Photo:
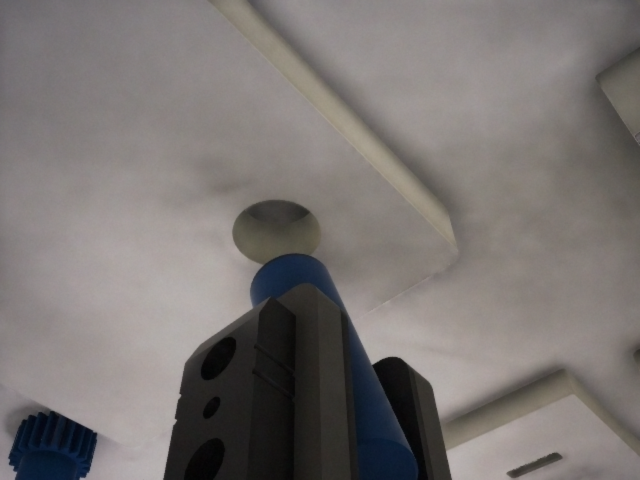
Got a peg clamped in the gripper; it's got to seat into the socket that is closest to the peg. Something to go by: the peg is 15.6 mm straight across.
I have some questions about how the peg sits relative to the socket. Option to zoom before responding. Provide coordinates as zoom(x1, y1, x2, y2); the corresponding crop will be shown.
zoom(200, 180, 380, 360)
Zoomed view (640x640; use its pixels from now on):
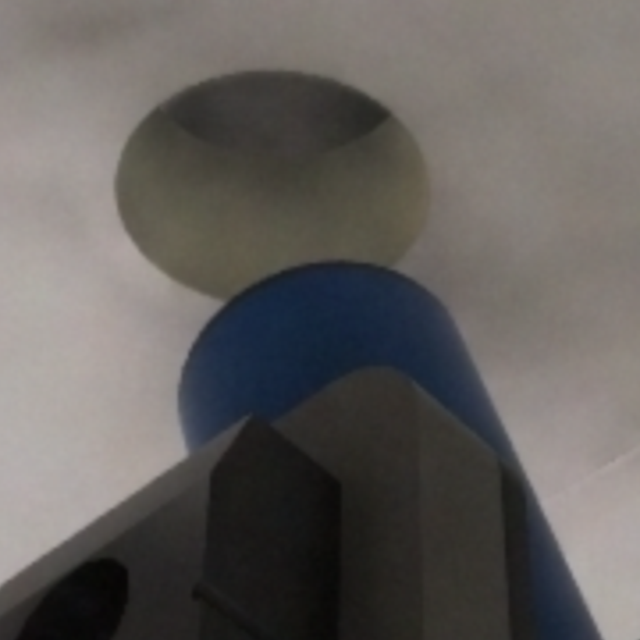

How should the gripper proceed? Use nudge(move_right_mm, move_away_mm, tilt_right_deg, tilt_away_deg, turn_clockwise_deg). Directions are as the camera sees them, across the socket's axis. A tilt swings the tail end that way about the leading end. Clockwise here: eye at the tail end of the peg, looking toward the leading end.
nudge(-2.9, -3.7, -11, 14, 0)

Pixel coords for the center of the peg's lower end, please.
(322, 385)

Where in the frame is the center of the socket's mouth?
(272, 195)

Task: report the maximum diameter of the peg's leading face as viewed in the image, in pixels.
294 px

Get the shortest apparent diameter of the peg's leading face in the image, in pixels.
245 px

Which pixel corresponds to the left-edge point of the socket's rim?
(115, 192)

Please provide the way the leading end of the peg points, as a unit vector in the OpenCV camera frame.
[-0.22, -0.46, 0.86]

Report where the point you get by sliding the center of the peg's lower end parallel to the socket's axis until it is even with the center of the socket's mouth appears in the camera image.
(323, 245)

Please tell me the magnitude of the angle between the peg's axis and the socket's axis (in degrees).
17 degrees
